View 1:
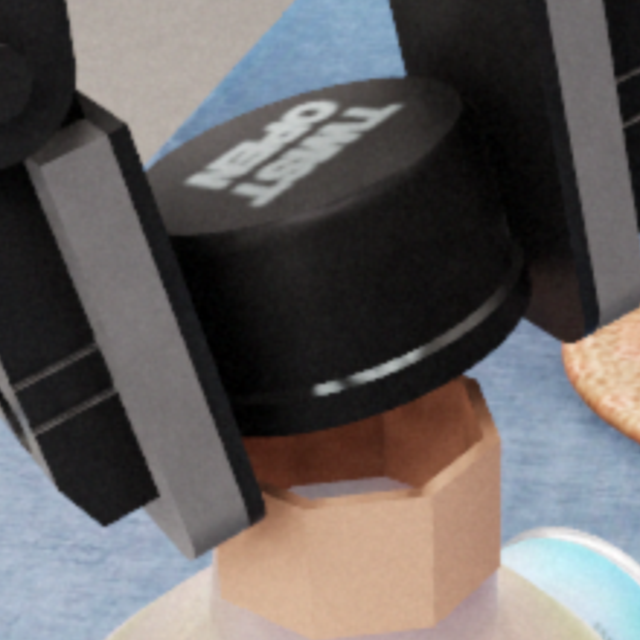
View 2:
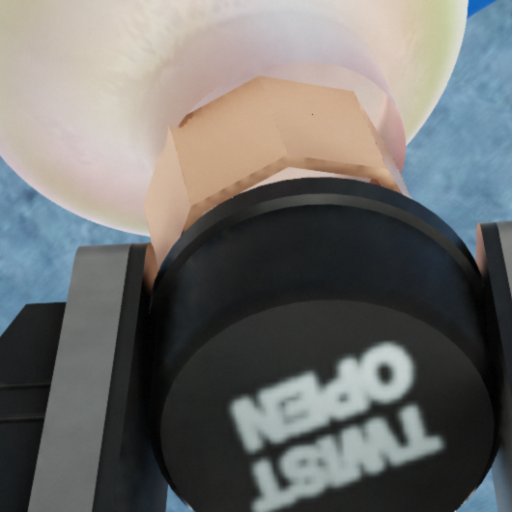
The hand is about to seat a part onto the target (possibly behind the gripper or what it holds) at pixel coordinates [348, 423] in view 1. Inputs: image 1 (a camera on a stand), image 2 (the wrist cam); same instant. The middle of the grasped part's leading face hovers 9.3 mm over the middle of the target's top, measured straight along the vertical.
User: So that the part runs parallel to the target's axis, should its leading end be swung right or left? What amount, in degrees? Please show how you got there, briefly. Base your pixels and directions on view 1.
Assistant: Leading end at (346, 331)
10 mm back along its center line: (310, 228)
If it were straight, that would be at (341, 226)
The difference has a component of 30.2 px left
At about 12.0 px/mm, that's 30.2 / 12.0 = 2.5 mm
Its tail end leans asin(2.5 / 10) = 14° that way, so its leading end points right
Final answer: Left, 14°
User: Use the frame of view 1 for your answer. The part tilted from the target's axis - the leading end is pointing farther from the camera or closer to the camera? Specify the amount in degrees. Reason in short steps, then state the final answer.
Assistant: If it were straight, the part would be seen about 62° from end-on
It's seen about 65° from end-on
Its tail end leans 65 - 62 = 3° farther from the camera, so its leading end points closer to the camera
Final answer: Closer, 3°
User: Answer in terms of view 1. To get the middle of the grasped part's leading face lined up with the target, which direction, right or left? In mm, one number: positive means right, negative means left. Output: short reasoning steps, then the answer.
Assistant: Leading end at (346, 331), target at (348, 423)
Gap along the axis ≈ 9.3 mm
Pushed straight on, it lands at (350, 423)
Its miss has a component of 2.1 px right
Scale that way ≈ 11.24 px/mm
Offset = 2.1 / 11.24 = 0.2 mm
Final answer: -0.2
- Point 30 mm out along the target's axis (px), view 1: (332, 104)
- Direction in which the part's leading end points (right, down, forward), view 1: [0.30, 0.85, 0.44]
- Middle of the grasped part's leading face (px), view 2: (319, 324)
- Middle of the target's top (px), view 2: (297, 262)
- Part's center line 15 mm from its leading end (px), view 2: (322, 422)
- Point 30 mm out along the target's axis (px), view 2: (372, 485)
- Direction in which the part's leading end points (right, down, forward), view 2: [-0.05, -0.52, 0.85]
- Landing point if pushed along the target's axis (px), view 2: (299, 262)
